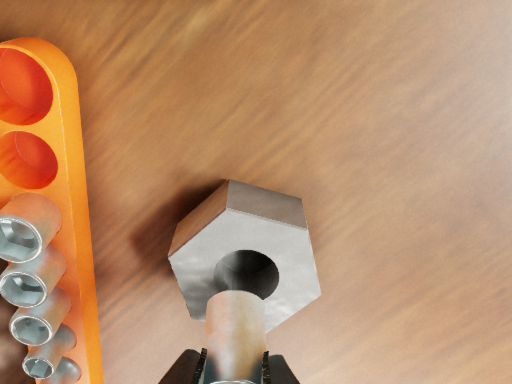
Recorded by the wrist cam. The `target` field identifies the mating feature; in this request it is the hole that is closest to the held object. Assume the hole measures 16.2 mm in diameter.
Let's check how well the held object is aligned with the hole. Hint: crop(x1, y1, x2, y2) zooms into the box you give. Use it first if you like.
crop(130, 174, 340, 384)
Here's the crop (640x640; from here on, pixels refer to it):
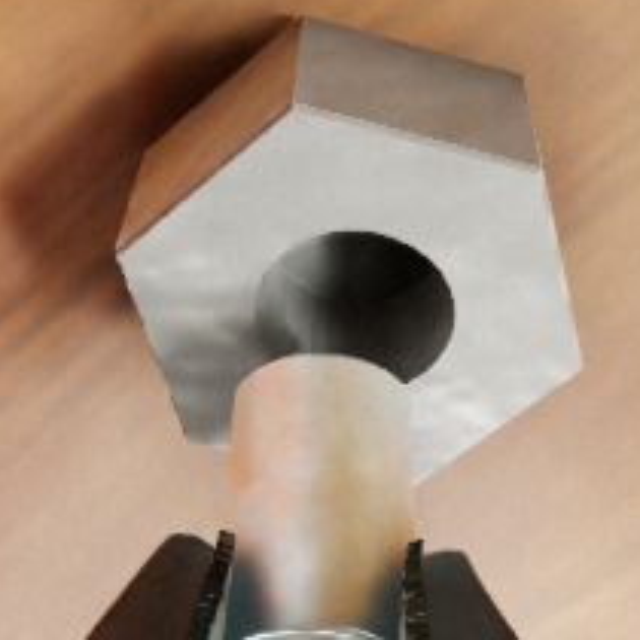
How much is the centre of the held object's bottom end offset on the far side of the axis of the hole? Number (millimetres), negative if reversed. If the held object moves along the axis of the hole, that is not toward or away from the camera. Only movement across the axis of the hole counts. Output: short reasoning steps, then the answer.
Leading end at [323, 399], hole at [354, 315]
Gap along the axis ≈ 4.8 mm
Pushed straight in, it lands at [325, 359]
Its miss has a component of 45.3 px to the far side
Scale that way ≈ 9.98 px/mm
Offset = 45.3 / 9.98 = 4.5 mm
Answer: 4.5
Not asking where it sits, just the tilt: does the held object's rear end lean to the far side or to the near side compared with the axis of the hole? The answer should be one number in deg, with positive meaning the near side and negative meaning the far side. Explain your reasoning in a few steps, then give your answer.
If it were straight, the held object would be seen about 41° from end-on
It's seen about 59° from end-on
Its rear end leans 59 - 41 = 18° to the far side, so its leading end points to the near side
Answer: -18
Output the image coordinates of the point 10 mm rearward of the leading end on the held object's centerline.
[317, 519]
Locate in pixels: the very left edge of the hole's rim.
[252, 311]
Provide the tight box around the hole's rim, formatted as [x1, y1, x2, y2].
[253, 230, 455, 394]
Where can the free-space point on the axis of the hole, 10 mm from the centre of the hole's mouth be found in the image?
[351, 399]
